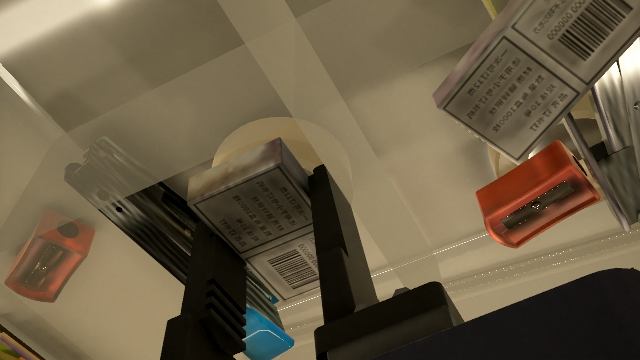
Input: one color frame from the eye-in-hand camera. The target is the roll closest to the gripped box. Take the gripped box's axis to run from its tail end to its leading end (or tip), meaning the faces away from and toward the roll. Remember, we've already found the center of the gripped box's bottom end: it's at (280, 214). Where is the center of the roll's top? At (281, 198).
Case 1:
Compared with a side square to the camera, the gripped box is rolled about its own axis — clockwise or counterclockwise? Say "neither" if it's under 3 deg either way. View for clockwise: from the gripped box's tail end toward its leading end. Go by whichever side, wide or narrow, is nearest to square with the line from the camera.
Counterclockwise
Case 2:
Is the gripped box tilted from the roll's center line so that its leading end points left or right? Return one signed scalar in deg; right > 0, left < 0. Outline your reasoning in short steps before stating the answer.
Leading end at (280, 214)
10 mm back along its center line: (281, 239)
If it were straight, that would be at (279, 238)
The difference has a component of 2.2 px right
At about 3.56 px/mm, that's 2.2 / 3.56 = 0.6 mm
Its tail end leans asin(0.6 / 10) = 3° that way, so its leading end points left
Answer: -3
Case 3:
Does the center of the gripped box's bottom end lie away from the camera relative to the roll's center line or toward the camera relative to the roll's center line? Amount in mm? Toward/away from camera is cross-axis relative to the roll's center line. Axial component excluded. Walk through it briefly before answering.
Leading end at (280, 214), roll at (281, 198)
Gap along the axis ≈ 19.0 mm
Pushed straight on, it lands at (281, 173)
Its miss has a component of 24.5 px toward the camera
Scale that way ≈ 2.4 px/mm
Offset = 24.5 / 2.4 = 10.2 mm
Answer: Toward, 10.2 mm
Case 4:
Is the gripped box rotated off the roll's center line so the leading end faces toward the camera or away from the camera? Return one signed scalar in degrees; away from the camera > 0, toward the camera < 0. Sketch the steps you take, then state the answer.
If it were straight, the gripped box would be seen about 42° from end-on
It's seen about 46° from end-on
Its tail end leans 46 - 42 = 4° away from the camera, so its leading end points toward the camera
Answer: -4
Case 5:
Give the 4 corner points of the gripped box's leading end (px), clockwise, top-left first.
(188, 177), (279, 135), (360, 245), (280, 278)
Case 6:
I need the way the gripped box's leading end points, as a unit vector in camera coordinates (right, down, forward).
[-0.09, -0.68, 0.73]
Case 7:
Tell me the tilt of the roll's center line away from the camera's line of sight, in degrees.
41 deg
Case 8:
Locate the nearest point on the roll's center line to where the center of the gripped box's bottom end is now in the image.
(280, 239)
